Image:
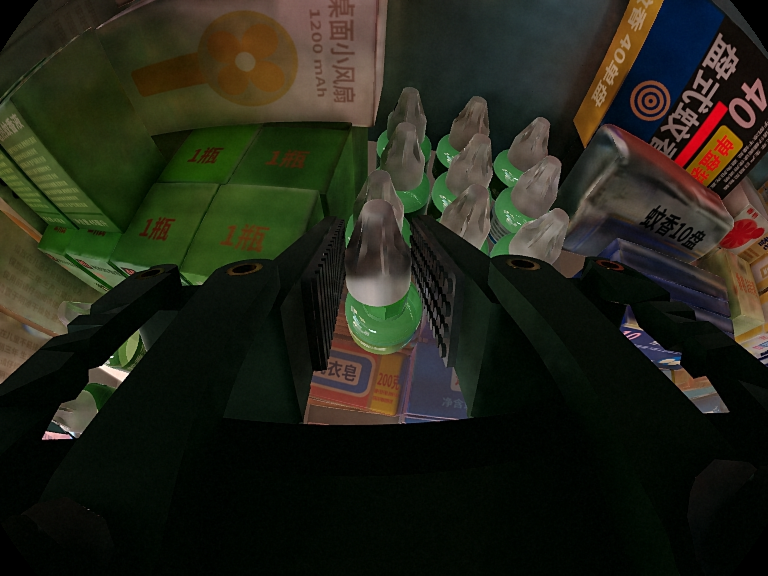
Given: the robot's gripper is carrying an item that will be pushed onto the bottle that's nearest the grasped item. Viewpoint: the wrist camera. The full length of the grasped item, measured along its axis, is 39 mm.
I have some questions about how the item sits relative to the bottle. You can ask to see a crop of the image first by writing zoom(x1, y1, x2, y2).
zoom(300, 150, 480, 330)
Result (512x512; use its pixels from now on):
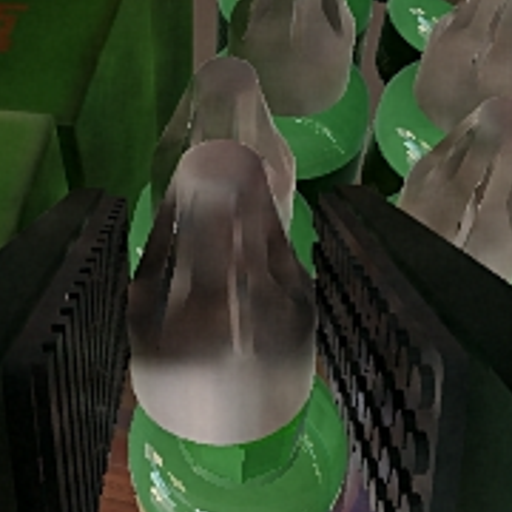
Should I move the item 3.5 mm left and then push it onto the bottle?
No. That move goes the wrong way. Swing the item's upper end 2 degrees right and 13 degrees closer to the camera, pivoting on its leading end. Move the item 3.5 mm right. Then guide it straight on.
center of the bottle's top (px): [244, 384]
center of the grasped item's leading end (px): [222, 369]
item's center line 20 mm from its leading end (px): [222, 275]
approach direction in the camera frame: [-0.04, 0.40, 0.91]
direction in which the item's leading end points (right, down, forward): [-0.01, 0.60, 0.80]
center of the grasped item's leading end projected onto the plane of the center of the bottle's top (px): [221, 384]
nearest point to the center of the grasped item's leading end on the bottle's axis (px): [246, 369]
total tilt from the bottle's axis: 13 degrees
